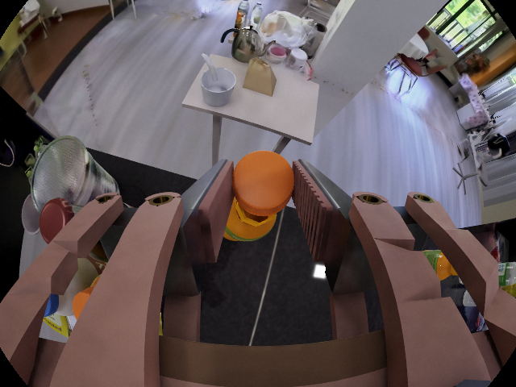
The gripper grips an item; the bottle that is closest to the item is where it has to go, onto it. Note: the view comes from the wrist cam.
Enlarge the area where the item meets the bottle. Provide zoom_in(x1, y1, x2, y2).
zoom_in(200, 150, 310, 260)
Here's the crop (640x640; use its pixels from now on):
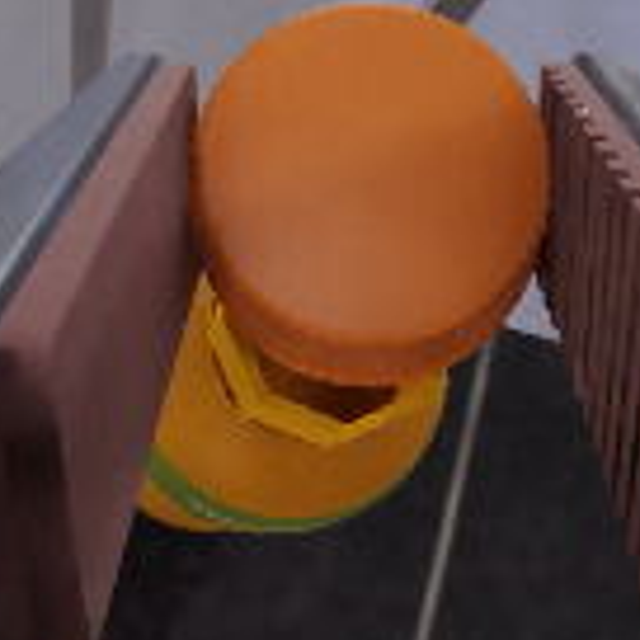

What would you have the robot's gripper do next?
Swing the item's rear end 13 deg to the right, pivoting on its leading end. Shift the item 0.2 cm to the right and 0.6 cm toward the bottom of the picture. Then slide it straight on.

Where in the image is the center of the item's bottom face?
(368, 217)

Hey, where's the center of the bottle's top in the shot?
(345, 314)

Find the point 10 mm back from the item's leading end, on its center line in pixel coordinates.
(369, 189)

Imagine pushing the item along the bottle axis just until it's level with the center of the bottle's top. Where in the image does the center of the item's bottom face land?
(330, 257)

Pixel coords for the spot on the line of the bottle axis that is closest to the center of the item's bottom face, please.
(386, 282)
